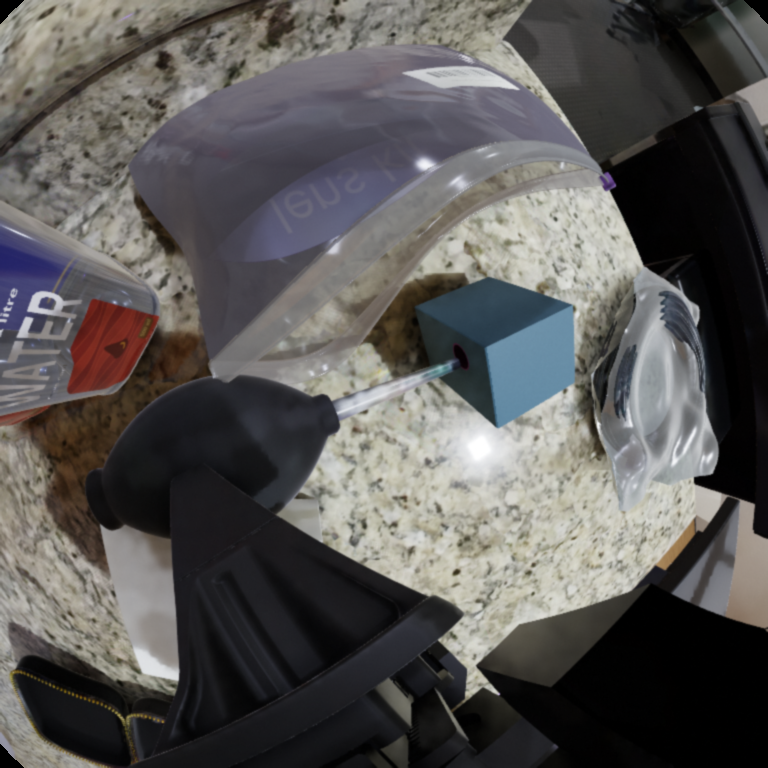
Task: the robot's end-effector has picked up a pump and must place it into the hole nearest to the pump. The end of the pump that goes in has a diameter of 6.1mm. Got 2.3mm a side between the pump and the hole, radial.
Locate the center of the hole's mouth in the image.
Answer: (460, 356)
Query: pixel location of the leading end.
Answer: (459, 362)
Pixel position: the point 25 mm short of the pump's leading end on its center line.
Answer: (406, 383)
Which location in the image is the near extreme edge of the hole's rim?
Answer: (465, 354)
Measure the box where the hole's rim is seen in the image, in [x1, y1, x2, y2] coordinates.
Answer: [453, 344, 468, 369]
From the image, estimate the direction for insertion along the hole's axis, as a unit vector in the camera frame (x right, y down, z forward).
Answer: [0.89, -0.42, 0.16]
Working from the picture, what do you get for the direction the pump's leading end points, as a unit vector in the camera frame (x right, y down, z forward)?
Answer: [0.88, -0.34, 0.32]
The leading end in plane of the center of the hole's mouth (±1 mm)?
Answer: yes
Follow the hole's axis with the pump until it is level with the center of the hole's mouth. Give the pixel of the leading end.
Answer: (461, 361)
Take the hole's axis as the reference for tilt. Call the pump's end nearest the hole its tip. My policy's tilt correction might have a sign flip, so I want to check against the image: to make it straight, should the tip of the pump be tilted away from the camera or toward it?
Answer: The tip should be tilted toward the camera.
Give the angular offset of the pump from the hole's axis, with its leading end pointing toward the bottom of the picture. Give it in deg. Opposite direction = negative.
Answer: 3
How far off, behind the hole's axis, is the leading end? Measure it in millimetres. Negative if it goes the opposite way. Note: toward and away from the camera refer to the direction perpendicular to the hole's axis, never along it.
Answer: 1.8
